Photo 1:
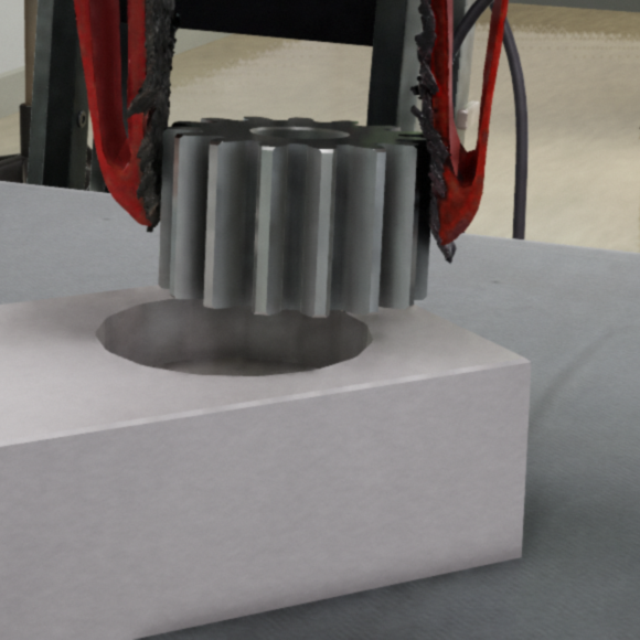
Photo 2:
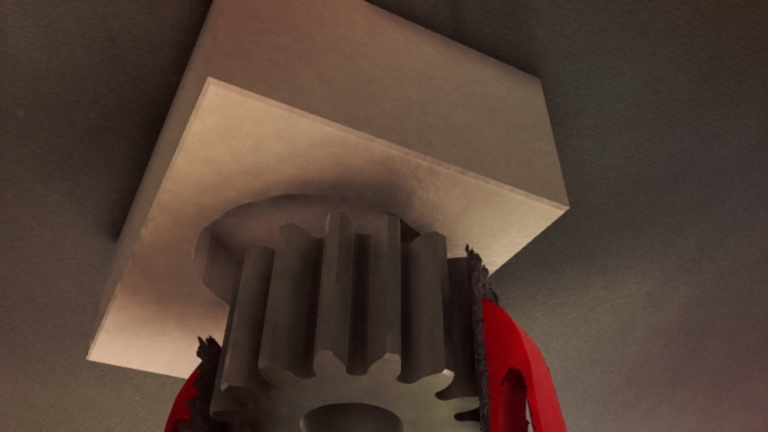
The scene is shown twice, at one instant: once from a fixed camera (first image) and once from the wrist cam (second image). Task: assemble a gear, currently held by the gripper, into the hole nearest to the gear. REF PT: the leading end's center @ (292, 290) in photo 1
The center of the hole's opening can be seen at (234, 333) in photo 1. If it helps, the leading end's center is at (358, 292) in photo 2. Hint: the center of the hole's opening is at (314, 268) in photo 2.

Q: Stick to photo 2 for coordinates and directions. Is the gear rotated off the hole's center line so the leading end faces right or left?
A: Right

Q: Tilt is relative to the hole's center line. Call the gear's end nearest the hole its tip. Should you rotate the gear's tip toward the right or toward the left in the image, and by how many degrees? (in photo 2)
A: Toward the left, 2°

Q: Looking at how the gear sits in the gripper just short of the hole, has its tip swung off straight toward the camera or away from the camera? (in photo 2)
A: Its tip has swung 5° away from the camera.

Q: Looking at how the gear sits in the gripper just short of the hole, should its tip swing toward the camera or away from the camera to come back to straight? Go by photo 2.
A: Its tip should swing 5° toward the camera.

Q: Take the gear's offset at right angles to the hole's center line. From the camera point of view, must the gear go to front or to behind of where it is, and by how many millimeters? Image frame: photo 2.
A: To behind, 4.4 mm

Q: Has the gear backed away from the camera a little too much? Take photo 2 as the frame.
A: No
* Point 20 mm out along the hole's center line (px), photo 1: (236, 211)
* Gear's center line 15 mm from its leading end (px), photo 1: (296, 196)
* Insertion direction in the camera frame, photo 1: [-0.02, 0.97, 0.24]
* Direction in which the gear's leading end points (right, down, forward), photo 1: [-0.04, 0.99, 0.15]
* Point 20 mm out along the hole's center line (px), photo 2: (308, 367)
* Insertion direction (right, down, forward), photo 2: [-0.02, -0.79, 0.61]
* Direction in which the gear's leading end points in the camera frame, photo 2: [0.01, -0.73, 0.68]
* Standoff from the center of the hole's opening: 7.7 mm
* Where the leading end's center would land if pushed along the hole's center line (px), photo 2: (358, 256)
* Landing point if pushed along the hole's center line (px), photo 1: (291, 336)

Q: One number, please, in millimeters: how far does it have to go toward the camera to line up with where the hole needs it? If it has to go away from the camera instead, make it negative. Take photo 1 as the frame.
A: -1.4 mm

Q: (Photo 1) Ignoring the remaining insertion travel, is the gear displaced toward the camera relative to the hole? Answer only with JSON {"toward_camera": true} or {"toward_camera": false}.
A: {"toward_camera": true}
